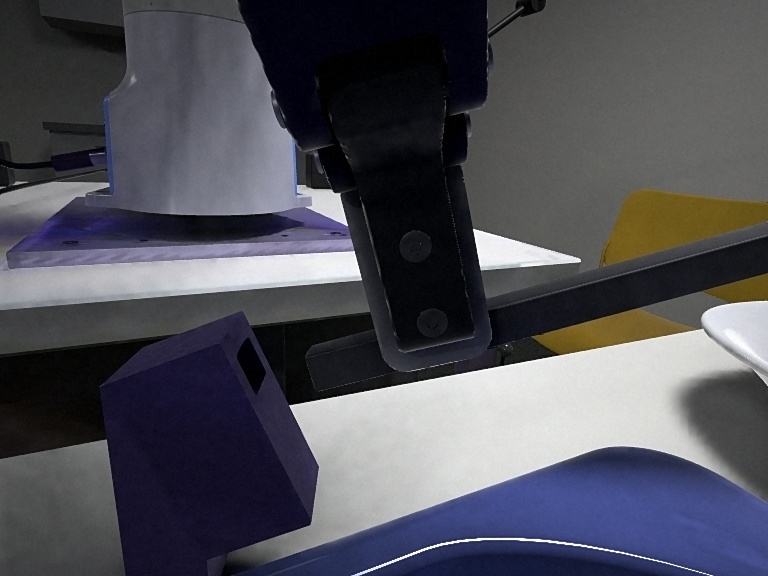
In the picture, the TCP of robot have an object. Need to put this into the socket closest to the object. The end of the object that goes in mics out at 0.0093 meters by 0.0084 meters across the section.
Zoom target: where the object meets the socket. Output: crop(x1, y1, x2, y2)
crop(210, 300, 370, 460)
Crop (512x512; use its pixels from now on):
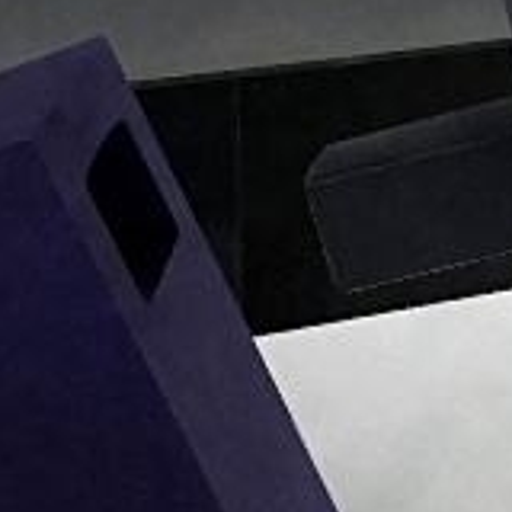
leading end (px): (329, 218)
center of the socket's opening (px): (134, 206)
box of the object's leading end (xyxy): [299, 142, 357, 298]
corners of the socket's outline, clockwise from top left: (121, 111), (180, 232), (148, 308), (80, 177)
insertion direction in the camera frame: [-0.94, 0.34, 0.06]
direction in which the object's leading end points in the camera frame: [-0.96, 0.27, 0.07]
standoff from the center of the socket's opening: 13 mm
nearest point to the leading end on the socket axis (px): (307, 143)
